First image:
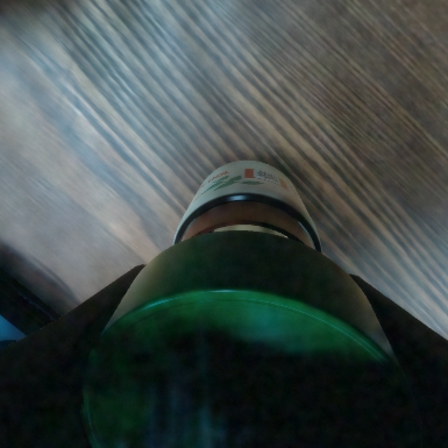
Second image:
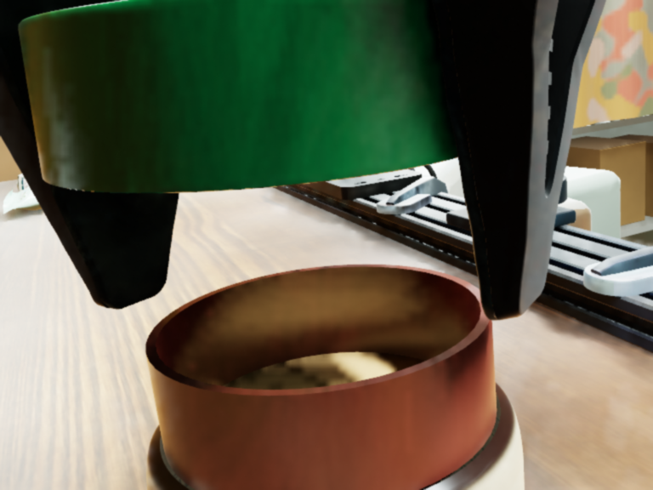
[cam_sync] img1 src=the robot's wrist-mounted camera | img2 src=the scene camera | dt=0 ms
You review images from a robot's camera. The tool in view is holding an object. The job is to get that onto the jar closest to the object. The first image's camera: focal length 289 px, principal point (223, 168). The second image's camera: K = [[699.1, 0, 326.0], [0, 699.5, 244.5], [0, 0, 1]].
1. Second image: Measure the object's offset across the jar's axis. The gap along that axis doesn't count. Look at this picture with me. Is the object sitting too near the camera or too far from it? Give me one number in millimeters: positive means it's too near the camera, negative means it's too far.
+6.4 mm
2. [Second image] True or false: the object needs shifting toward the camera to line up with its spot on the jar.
False
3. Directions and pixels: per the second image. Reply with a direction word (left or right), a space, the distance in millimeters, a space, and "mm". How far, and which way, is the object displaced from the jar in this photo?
left 3.7 mm
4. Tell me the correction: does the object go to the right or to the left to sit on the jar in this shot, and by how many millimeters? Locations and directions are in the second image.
To the right, 3.7 millimeters
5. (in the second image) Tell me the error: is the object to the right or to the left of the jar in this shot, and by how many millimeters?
To the left, 3.7 millimeters
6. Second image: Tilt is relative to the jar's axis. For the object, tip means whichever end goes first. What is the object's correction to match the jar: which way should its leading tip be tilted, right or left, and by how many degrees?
Right, 2 degrees
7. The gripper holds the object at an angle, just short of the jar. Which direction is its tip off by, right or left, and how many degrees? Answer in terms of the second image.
Left, 2 degrees
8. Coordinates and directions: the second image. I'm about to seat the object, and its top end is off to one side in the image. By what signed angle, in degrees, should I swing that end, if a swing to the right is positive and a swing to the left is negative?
-2°
